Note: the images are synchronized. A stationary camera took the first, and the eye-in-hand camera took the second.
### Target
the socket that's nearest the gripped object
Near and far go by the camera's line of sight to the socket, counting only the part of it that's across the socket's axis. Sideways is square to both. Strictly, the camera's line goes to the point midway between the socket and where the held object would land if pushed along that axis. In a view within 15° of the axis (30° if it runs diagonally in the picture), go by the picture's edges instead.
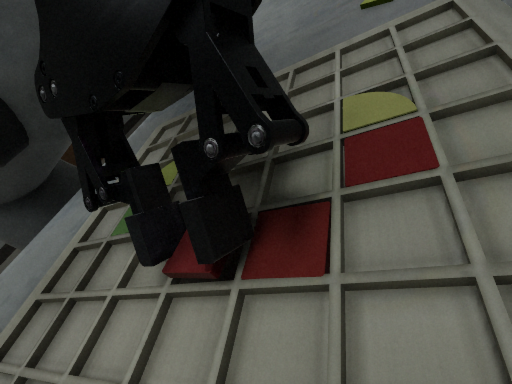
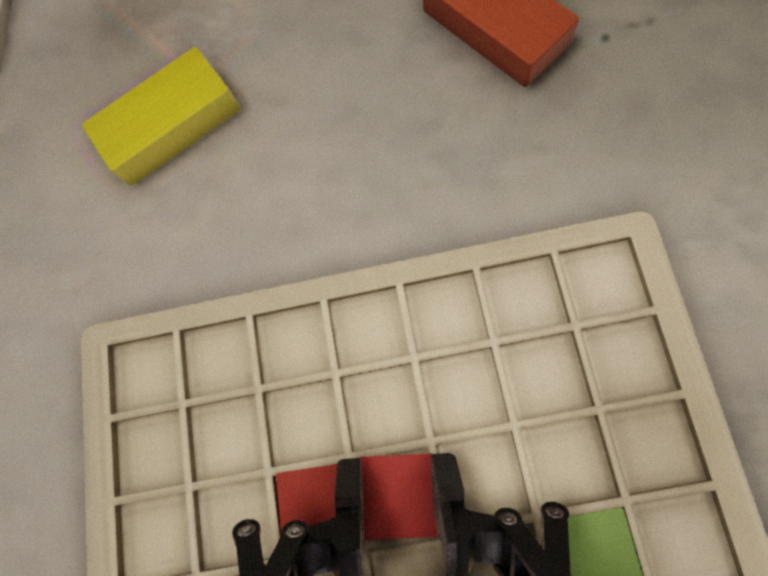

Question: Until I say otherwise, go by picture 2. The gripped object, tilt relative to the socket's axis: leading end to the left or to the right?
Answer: left
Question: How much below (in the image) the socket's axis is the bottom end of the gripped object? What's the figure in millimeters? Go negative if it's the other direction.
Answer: -0.1
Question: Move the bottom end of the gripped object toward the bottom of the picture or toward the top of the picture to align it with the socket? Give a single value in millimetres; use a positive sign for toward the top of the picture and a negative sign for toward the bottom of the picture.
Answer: -0.1
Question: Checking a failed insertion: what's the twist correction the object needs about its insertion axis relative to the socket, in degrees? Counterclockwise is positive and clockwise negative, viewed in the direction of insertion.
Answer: 8°
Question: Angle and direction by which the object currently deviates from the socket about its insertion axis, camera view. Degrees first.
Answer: 8° clockwise
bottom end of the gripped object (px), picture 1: (208, 244)
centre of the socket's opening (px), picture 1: (212, 247)
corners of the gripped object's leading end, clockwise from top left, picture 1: (200, 218), (247, 210), (218, 278), (168, 277)
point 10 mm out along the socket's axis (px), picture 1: (195, 230)
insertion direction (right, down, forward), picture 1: [0.47, 0.67, 0.58]
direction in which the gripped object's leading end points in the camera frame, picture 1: [0.57, 0.65, 0.51]
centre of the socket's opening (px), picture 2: (397, 493)
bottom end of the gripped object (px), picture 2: (397, 494)
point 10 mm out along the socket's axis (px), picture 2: (395, 498)
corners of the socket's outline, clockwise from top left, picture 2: (352, 460), (428, 446), (444, 528), (366, 543)
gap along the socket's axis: 2.4 mm
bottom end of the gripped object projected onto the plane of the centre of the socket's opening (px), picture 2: (397, 493)
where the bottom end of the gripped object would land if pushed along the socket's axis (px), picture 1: (211, 247)
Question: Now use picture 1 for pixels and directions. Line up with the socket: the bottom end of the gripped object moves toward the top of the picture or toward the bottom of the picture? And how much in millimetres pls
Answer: up, 0.1 mm
